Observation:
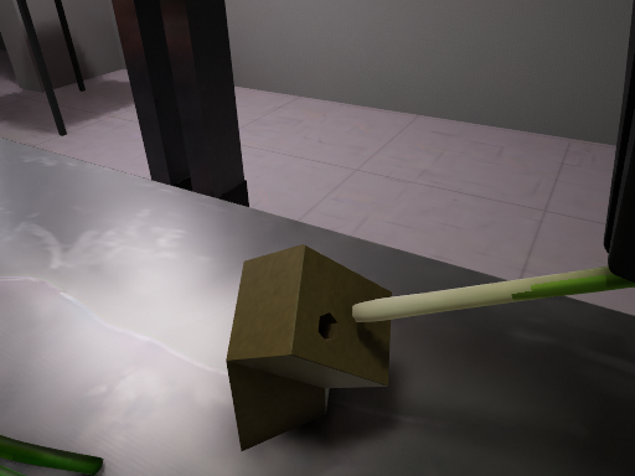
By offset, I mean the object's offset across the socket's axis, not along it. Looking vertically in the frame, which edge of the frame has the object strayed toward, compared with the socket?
The top edge
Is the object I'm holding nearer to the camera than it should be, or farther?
It's farther than it should be.
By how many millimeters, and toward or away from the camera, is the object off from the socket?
9 mm away from the camera.
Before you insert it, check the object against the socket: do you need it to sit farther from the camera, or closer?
Closer
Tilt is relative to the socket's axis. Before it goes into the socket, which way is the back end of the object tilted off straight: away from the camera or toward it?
The back end is tilted 10° away from the camera.
